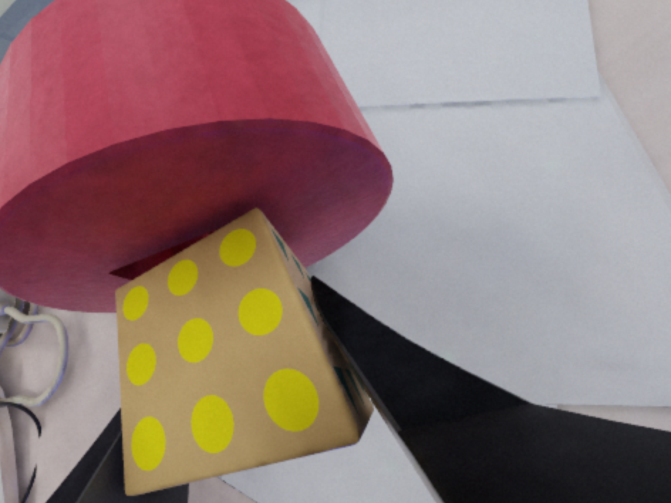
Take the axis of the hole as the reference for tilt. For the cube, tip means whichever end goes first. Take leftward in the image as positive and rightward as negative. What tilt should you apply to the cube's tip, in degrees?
-2°
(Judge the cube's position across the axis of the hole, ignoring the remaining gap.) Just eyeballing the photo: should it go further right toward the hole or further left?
It should go further left.
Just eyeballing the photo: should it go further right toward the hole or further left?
It should go further left.
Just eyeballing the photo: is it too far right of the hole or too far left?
It's too far right.
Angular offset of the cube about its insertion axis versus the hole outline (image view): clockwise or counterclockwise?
counterclockwise
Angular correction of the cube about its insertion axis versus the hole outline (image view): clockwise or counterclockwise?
clockwise
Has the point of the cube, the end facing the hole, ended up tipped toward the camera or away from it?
Away from it
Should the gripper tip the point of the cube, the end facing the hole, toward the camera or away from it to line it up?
Toward the camera
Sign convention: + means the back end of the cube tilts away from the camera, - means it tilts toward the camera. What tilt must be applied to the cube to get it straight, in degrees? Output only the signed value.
+11
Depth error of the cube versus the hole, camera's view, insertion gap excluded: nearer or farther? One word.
nearer
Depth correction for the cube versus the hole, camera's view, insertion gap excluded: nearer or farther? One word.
farther
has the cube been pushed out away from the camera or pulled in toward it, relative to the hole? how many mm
pulled in toward the camera, 9.9 mm
